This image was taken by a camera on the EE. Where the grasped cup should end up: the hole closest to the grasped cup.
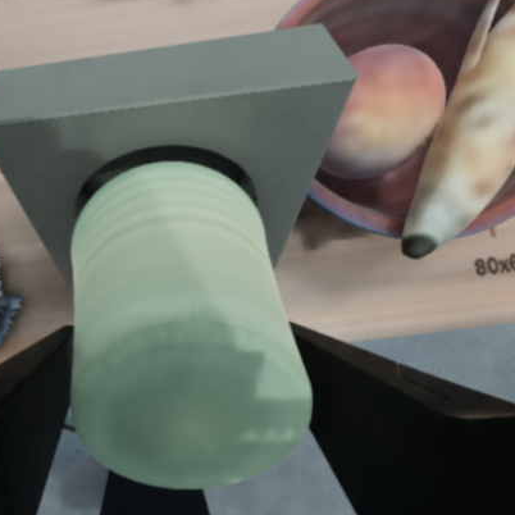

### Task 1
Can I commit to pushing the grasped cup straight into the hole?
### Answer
Not yet. Swing the grasped cup's tail end 28 degrees to the far side, pivoting on its leading end. Move the grasped cup 0.5 mm to the far side. Then slide it straight in.
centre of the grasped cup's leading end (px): (166, 258)
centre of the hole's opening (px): (163, 219)
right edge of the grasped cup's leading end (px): (264, 249)
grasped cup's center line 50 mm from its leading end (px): (177, 339)
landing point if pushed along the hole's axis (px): (163, 219)
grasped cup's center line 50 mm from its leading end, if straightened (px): (175, 381)
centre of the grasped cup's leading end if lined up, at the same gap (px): (166, 258)
